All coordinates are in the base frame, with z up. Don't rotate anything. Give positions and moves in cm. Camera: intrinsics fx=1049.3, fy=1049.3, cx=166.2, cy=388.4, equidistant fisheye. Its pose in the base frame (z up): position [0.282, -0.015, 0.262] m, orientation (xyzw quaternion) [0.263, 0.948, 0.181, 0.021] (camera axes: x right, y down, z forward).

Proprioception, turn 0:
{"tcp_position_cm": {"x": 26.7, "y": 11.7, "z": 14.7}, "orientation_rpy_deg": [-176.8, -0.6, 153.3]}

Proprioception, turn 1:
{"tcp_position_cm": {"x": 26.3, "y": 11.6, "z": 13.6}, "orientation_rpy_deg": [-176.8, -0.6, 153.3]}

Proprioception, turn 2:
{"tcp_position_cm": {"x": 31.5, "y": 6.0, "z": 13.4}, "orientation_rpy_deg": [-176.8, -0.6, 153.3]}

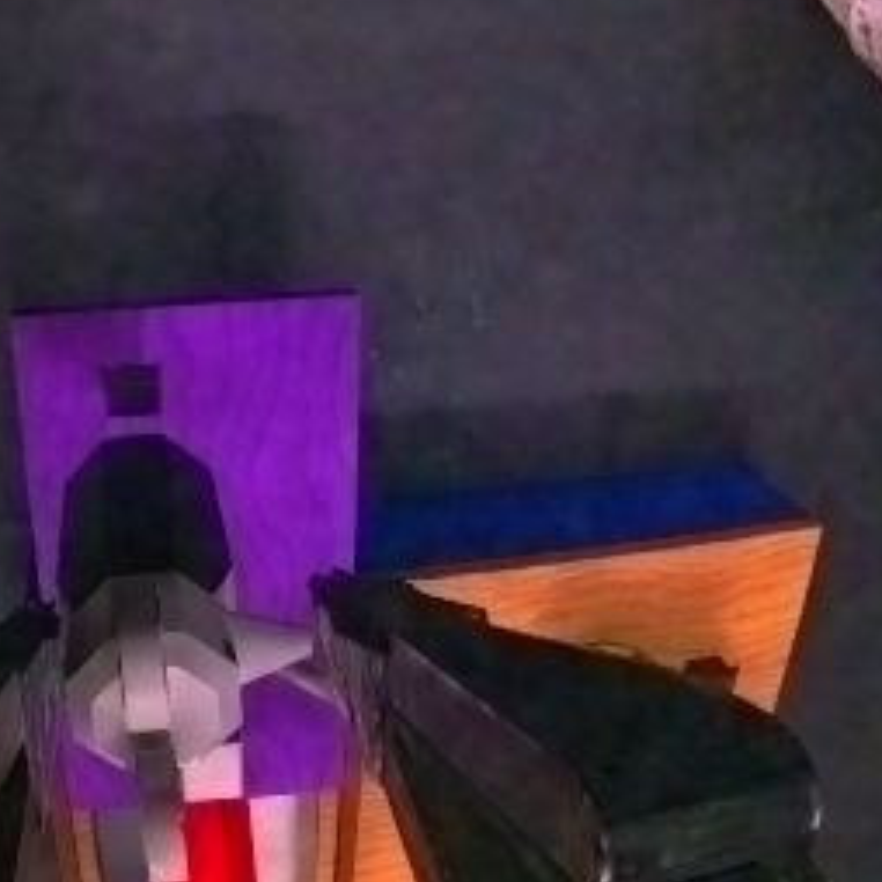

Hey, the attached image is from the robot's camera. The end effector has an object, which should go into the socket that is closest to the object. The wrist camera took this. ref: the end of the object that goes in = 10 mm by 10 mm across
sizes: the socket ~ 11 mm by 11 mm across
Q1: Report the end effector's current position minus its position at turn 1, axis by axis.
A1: {"x": 5.2, "y": -5.6, "z": -0.2}
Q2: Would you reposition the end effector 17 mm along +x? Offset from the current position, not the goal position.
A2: {"x": 1.7, "y": 0.0, "z": 0.0}
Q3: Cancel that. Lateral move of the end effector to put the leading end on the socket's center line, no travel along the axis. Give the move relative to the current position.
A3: {"x": -0.3, "y": -0.5, "z": 0.0}
